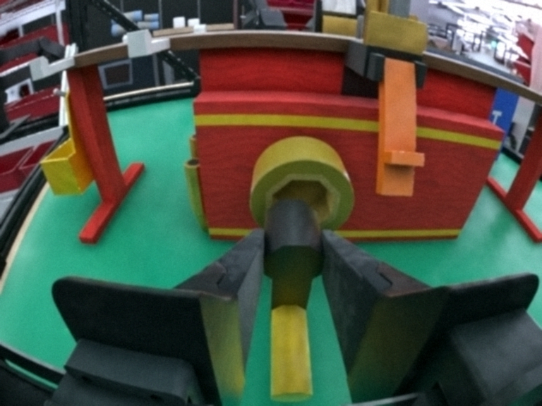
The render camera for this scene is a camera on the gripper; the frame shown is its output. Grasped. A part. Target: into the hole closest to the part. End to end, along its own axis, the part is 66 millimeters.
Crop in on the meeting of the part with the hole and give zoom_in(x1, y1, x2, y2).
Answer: zoom_in(70, 76, 400, 406)
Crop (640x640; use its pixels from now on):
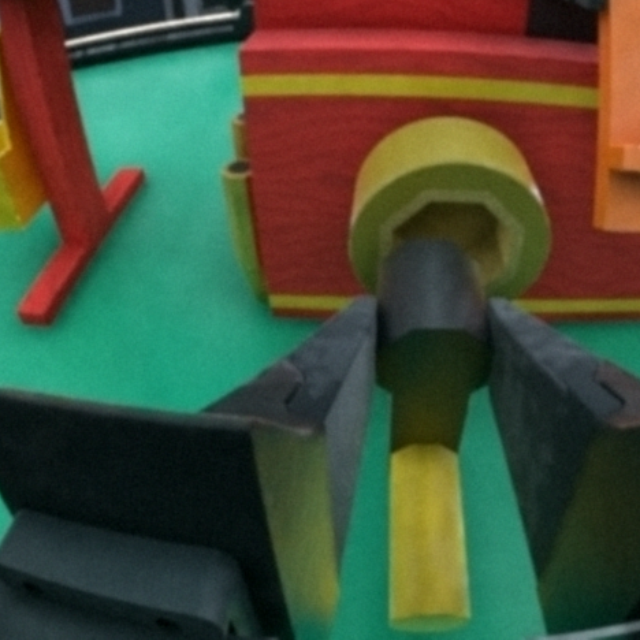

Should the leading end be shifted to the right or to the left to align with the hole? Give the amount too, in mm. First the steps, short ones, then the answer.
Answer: Leading end at (427, 278), hole at (451, 251)
Gap along the axis ≈ 7.0 mm
Pushed straight in, it lands at (425, 259)
Its miss has a component of 26.0 px to the left
Scale that way ≈ 4.3 px/mm
Offset = 26.0 / 4.3 = 6.0 mm
=> Right, 6.0 mm

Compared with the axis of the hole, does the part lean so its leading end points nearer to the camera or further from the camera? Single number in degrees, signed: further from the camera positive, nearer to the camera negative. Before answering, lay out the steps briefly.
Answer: Leading end at (427, 278)
50 mm back along its center line: (441, 478)
If it were straight, that would be at (438, 482)
The difference has a component of 3.6 px nearer to the camera
At about 2.81 px/mm, that's 3.6 / 2.81 = 1.3 mm
Its rear end leans asin(1.3 / 50) = 1° that way, so its leading end points further from the camera
=> 1

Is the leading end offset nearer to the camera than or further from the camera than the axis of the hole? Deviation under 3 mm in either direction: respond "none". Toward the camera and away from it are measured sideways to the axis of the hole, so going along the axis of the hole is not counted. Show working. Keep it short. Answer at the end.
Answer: Leading end at (427, 278), hole at (451, 251)
Gap along the axis ≈ 7.0 mm
Pushed straight in, it lands at (425, 259)
Its miss has a component of 4.8 px further from the camera
Scale that way ≈ 3.37 px/mm
Offset = 4.8 / 3.37 = 1.4 mm
=> none

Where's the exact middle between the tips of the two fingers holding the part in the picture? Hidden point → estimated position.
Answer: (429, 322)

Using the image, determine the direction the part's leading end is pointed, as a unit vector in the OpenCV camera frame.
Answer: [0.00, -0.58, 0.81]
